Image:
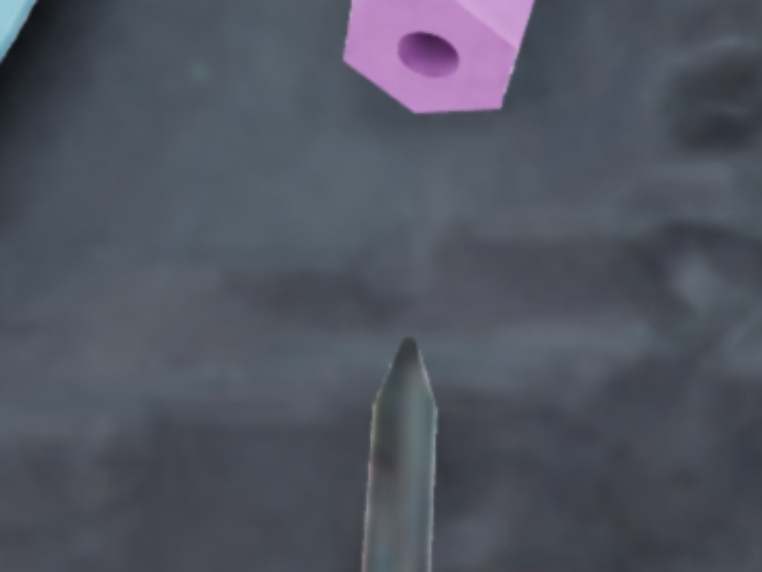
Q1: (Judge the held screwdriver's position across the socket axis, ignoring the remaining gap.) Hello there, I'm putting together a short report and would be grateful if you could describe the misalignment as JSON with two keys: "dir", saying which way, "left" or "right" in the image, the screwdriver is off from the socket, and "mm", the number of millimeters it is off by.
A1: {"dir": "right", "mm": 6.6}

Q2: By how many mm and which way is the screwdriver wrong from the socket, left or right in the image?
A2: 6.6 mm right

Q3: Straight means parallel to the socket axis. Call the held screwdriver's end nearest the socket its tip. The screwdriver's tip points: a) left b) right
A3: a

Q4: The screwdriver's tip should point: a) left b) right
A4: b

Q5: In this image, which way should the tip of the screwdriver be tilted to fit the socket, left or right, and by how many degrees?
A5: Right, 11.4 degrees

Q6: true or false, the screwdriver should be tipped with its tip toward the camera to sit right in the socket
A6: true

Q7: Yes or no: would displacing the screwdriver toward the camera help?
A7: Yes

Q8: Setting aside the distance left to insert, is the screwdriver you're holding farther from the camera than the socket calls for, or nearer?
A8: Farther

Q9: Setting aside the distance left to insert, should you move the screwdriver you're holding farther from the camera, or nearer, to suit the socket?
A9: Nearer
